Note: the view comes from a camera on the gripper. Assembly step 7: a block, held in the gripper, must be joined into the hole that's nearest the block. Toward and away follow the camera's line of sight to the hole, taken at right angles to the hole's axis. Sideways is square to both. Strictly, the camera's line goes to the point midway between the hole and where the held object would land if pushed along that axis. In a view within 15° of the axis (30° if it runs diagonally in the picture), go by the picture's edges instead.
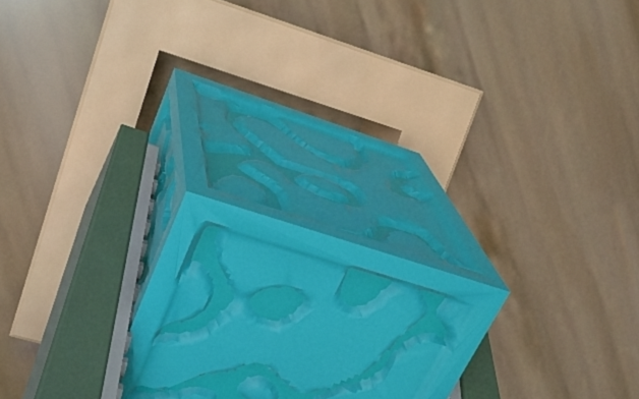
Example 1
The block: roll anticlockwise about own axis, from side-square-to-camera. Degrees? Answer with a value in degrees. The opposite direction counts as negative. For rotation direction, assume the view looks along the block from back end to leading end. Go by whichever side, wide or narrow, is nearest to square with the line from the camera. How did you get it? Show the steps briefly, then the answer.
Across its leading end, its midline runs from (129, 187) to (365, 260)
Square to the camera, that would run from (126, 252) to (376, 197)
So it's rolled about 33° clockwise
Answer: -33
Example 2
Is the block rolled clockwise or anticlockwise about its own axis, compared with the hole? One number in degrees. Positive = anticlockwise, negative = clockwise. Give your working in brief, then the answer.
Across its leading end, its midline runs from (129, 187) to (365, 260)
Matched to the hole, that would run from (127, 190) to (366, 257)
So it's rolled about 2° clockwise
Answer: -2
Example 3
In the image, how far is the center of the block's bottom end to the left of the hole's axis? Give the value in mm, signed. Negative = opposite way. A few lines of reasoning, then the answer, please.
Leading end at (251, 225), hole at (243, 212)
Gap along the axis ≈ 11.3 mm
Pushed straight in, it lands at (244, 211)
Its miss has a component of 2.0 px to the right
Scale that way ≈ 4.83 px/mm
Offset = 2.0 / 4.83 = 0.4 mm
Answer: -0.4
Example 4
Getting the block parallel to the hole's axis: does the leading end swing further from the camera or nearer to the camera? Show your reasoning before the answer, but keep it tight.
Leading end at (251, 225)
50 mm back along its center line: (286, 383)
If it were straight, that would be at (296, 309)
The difference has a component of 65.6 px further from the camera
At about 6.34 px/mm, that's 65.6 / 6.34 = 10.3 mm
Its back end leans asin(10.3 / 50) = 12° that way, so its leading end points nearer to the camera
Answer: Further
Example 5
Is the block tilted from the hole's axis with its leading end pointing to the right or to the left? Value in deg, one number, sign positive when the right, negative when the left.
7
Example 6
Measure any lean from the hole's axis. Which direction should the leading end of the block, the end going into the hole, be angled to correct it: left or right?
left
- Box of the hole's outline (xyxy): [82, 50, 402, 359]
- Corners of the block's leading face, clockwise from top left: (174, 67), (419, 153), (316, 356), (88, 294)
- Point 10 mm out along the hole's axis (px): (249, 224)
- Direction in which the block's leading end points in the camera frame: [-0.12, -0.45, 0.88]
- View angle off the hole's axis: 15°
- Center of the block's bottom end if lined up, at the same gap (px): (249, 226)
